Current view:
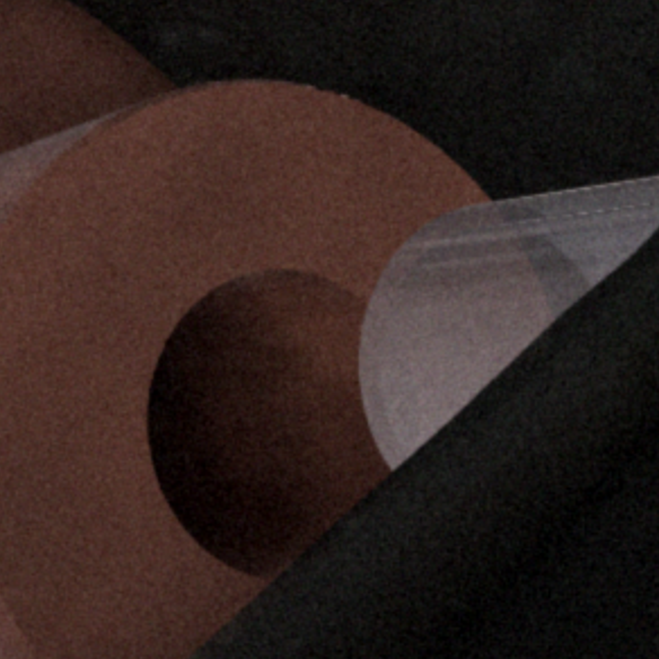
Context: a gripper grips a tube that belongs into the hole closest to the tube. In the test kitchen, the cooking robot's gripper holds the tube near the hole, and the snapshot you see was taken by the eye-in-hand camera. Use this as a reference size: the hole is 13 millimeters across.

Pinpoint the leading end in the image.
(498, 364)
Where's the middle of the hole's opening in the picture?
(287, 423)
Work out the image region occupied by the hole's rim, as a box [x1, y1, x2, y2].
[146, 269, 420, 580]
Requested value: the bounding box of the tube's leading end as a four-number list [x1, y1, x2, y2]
[359, 202, 629, 528]
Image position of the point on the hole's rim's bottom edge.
(317, 577)
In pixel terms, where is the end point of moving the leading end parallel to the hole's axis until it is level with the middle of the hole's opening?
(246, 420)
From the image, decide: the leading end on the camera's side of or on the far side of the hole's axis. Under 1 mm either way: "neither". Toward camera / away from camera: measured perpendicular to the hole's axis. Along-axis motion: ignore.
camera's side
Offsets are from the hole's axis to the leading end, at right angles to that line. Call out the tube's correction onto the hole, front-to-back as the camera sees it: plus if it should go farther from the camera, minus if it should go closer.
+2 mm
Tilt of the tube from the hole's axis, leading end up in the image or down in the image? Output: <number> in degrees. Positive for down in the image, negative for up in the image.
-4
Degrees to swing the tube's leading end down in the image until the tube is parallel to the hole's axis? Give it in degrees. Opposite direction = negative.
4
